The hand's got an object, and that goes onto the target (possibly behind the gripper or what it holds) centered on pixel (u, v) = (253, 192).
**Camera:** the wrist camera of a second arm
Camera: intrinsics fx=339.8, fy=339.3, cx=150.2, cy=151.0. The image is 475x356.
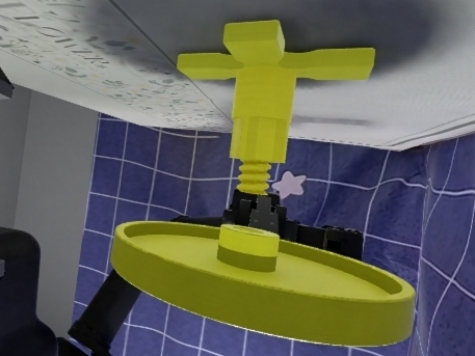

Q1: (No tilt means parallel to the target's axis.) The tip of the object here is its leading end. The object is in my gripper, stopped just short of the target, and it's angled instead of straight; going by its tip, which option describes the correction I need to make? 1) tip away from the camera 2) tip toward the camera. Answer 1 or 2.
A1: 2
